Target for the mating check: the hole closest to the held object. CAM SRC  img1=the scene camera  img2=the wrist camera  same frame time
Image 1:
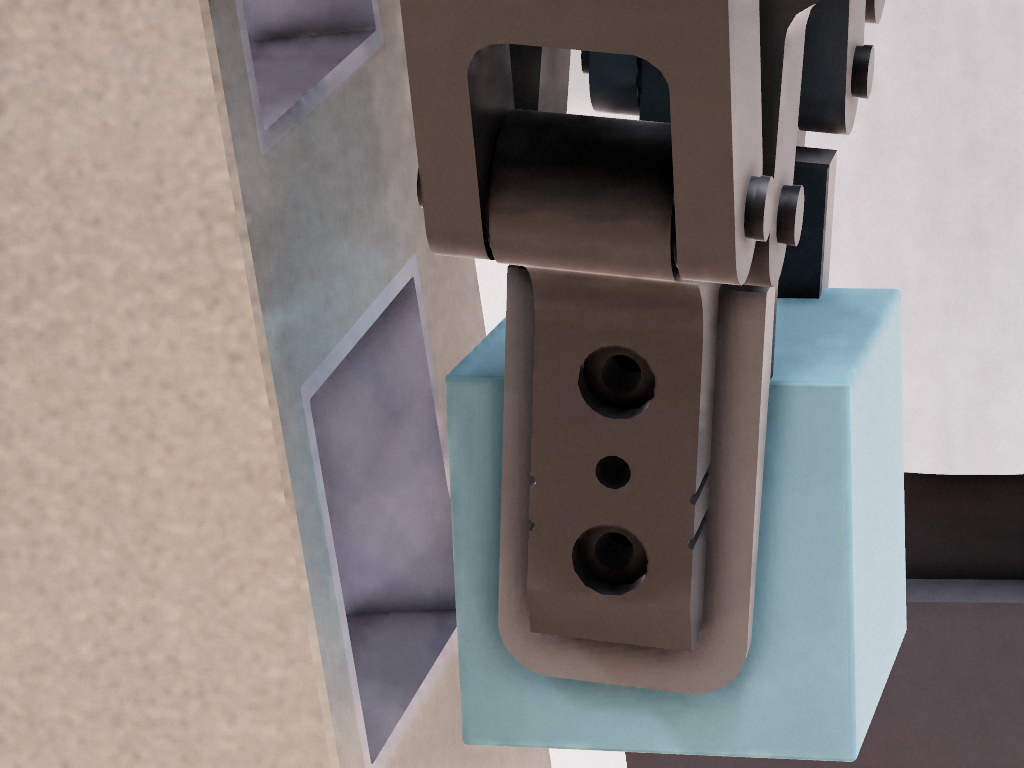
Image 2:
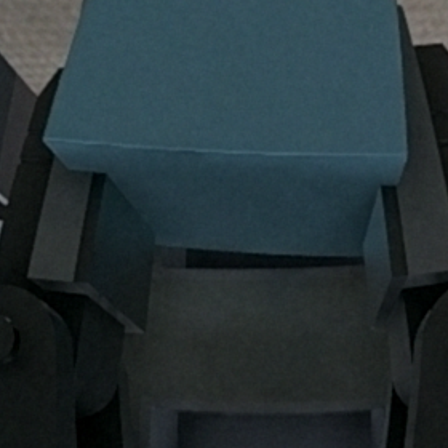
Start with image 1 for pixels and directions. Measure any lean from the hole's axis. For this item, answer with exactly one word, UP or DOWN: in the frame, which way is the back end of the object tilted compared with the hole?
DOWN

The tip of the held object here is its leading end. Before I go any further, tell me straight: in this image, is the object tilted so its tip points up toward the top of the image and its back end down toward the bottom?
Yes

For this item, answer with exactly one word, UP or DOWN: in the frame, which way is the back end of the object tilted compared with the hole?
DOWN

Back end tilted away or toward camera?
away

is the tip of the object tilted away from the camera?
no
